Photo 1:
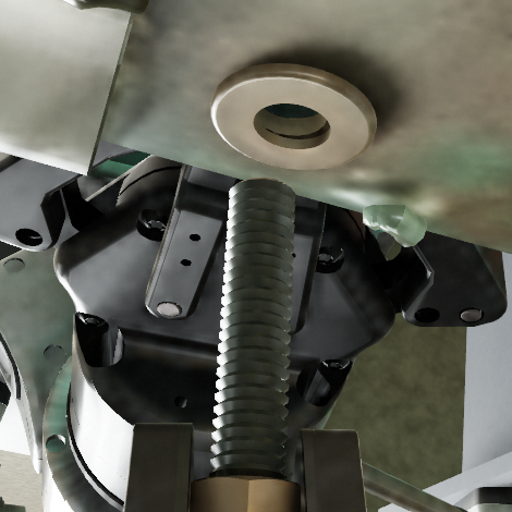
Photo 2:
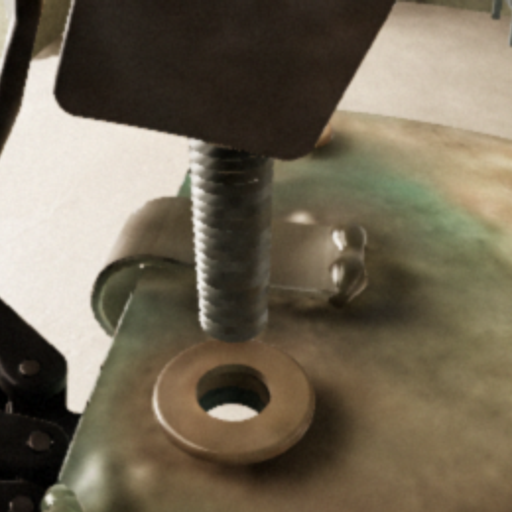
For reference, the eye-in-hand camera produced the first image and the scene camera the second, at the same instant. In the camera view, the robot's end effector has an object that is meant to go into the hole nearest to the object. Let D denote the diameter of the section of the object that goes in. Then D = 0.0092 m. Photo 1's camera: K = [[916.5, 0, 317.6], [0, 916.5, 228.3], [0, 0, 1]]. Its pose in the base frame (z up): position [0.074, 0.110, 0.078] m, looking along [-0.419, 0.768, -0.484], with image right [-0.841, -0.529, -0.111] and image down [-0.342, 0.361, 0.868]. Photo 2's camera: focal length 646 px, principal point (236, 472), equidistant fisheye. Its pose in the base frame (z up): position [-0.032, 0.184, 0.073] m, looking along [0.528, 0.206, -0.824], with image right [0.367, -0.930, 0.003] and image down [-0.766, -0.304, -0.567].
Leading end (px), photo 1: (262, 190)
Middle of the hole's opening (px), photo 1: (292, 126)
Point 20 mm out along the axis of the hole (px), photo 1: (273, 249)
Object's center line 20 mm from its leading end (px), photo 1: (255, 327)
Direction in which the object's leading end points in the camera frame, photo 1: [0.02, -0.89, 0.46]
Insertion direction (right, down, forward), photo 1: [0.11, -0.87, 0.48]
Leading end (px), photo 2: (234, 321)
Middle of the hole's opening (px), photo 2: (233, 391)
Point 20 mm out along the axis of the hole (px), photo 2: (233, 284)
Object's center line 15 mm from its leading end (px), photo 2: (232, 237)
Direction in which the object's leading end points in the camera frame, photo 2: [0.01, 0.48, 0.87]
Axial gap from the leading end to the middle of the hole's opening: 11 mm
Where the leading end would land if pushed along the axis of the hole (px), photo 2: (233, 378)
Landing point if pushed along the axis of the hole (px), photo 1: (274, 122)
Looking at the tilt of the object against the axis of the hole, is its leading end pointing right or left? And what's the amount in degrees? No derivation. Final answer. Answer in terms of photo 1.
6° left
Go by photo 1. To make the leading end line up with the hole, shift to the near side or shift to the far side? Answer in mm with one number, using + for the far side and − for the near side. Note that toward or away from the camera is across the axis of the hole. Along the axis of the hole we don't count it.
0
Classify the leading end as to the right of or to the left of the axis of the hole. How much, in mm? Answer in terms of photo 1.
3 mm left
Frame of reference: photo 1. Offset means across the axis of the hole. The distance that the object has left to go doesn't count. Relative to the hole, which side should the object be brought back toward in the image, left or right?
Right
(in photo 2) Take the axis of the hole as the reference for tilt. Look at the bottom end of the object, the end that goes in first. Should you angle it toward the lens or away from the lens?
toward
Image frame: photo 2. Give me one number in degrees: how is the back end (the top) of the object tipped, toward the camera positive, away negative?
+6°
